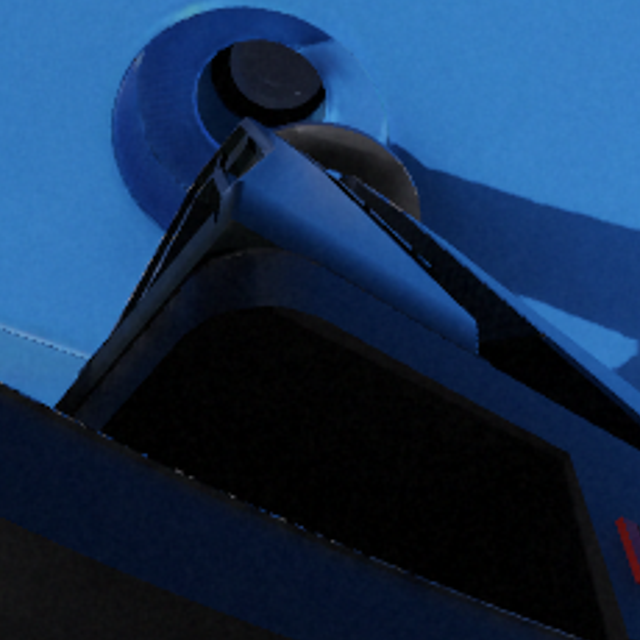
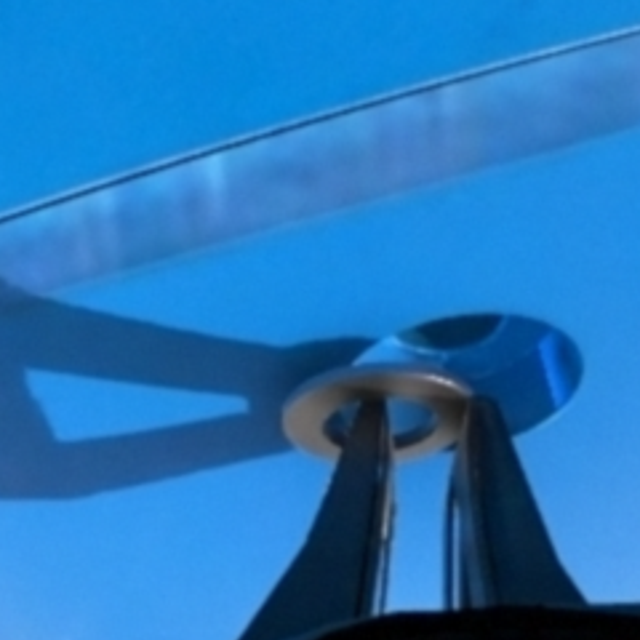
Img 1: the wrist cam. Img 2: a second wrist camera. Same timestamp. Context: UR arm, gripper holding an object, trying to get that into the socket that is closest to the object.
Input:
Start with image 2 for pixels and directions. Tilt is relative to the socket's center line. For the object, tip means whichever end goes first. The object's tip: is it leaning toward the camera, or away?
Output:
toward
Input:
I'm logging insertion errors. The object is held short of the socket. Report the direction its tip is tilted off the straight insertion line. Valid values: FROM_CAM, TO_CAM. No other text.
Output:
TO_CAM
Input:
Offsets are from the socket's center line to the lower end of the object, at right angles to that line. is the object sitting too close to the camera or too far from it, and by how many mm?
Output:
too close to the camera, 4 mm
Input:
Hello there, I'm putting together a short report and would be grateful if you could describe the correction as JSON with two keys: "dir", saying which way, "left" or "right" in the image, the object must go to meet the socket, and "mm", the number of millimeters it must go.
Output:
{"dir": "right", "mm": 14}
